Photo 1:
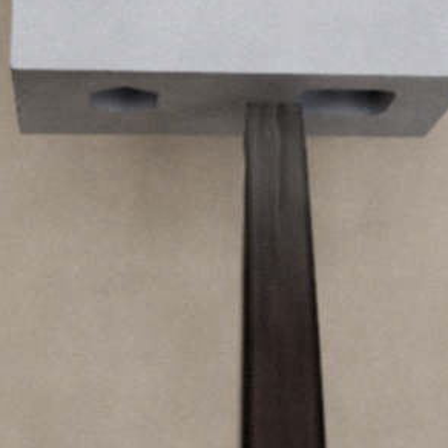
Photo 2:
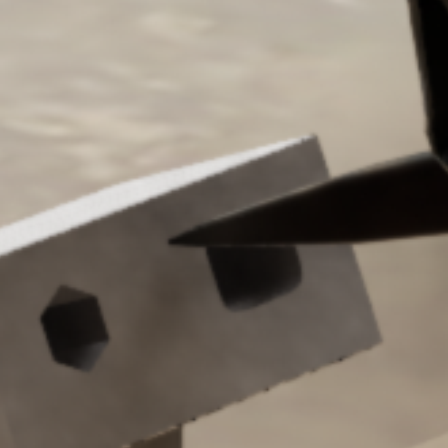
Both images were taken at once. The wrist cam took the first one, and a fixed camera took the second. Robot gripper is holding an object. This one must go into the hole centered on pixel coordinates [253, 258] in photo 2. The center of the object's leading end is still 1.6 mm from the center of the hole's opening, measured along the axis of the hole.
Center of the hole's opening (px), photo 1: (342, 103)
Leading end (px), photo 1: (273, 103)
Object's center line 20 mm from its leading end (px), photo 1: (278, 314)
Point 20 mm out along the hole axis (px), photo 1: (355, 302)
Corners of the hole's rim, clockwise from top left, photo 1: (299, 88), (400, 90), (381, 116), (286, 115)
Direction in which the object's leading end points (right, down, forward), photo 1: [-0.02, -0.94, 0.33]
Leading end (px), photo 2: (190, 233)
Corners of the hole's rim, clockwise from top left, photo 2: (199, 231), (280, 199), (307, 286), (227, 318)
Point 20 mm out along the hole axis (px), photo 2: (416, 220)
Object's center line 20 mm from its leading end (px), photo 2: (353, 205)
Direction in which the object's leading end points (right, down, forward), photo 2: [-0.59, 0.10, 0.80]
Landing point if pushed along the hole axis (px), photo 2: (177, 236)
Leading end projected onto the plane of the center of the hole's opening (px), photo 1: (273, 87)
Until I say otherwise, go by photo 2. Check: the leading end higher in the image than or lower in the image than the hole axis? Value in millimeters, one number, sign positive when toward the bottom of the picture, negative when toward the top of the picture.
-3.3
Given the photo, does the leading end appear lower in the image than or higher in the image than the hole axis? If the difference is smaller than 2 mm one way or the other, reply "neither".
Higher
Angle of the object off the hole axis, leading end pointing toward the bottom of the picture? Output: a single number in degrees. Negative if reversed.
-2.8
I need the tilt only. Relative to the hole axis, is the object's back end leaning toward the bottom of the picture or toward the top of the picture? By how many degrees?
2.8° down
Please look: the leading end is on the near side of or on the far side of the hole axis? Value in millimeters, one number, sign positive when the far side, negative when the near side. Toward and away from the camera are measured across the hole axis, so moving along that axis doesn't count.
-8.0
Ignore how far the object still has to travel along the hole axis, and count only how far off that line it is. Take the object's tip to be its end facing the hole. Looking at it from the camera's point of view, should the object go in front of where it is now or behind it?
behind
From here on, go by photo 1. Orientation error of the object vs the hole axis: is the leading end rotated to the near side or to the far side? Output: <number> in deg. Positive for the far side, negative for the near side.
-2.5
